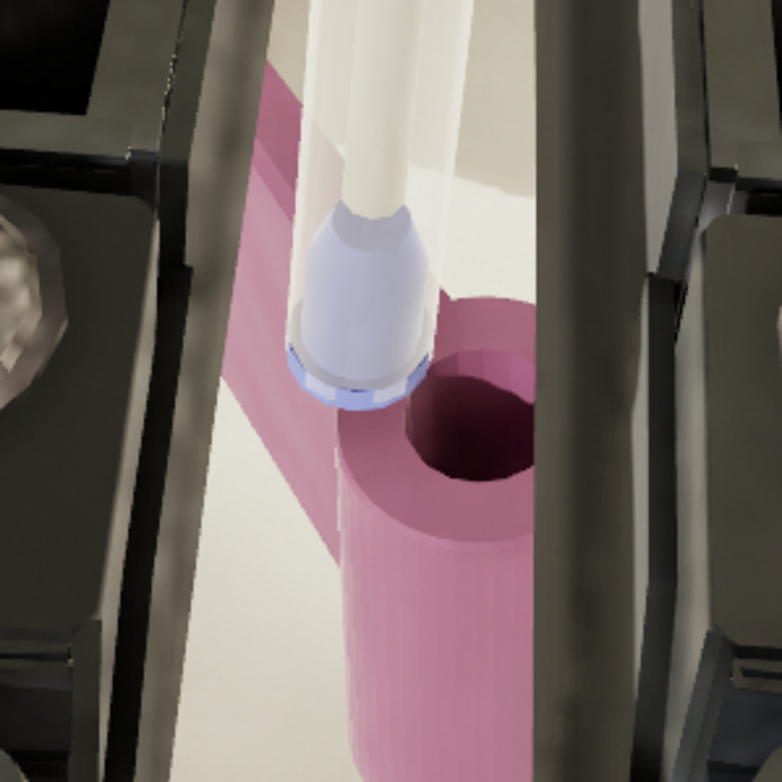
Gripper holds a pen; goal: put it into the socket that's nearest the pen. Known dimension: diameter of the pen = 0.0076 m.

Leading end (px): (357, 360)
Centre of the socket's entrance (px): (481, 414)
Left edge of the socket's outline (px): (402, 417)
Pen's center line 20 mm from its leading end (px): (383, 95)
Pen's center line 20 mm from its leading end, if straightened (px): (348, 92)
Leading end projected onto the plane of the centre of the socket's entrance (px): (363, 522)
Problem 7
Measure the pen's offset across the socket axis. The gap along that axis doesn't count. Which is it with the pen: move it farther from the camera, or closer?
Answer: Move it farther from the camera, 6.5 mm.
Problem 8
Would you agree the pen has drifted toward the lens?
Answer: Yes
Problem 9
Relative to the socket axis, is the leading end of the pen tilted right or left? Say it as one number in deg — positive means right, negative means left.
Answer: -5
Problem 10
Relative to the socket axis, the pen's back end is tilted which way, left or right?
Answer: Right
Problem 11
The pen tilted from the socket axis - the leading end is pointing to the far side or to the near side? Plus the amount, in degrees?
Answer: 0°
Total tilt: 5°
